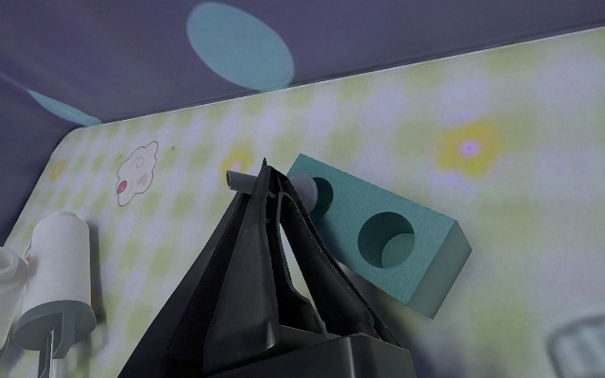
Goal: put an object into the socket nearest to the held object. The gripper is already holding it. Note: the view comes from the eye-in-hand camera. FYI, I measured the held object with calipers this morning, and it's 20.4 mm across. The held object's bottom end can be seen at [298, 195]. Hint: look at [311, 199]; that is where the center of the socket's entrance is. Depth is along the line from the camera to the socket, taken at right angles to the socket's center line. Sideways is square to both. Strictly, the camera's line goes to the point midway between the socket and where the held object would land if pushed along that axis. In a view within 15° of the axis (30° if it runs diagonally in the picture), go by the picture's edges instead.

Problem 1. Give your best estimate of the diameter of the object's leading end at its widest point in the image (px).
45 px
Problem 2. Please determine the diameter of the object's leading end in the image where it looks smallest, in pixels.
38 px
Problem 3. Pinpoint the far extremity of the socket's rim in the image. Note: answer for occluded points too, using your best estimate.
[296, 188]
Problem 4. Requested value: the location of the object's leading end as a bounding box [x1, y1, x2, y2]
[279, 172, 318, 217]
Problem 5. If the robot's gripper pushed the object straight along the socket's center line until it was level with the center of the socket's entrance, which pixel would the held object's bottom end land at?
[309, 203]
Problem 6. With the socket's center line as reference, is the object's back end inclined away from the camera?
No
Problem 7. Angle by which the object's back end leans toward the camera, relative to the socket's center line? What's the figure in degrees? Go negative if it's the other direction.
11.1
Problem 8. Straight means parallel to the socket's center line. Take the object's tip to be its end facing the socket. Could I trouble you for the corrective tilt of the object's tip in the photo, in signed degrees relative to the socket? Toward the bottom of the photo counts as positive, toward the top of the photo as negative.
+12.6°
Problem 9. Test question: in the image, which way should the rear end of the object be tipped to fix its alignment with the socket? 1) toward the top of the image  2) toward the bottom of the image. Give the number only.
1
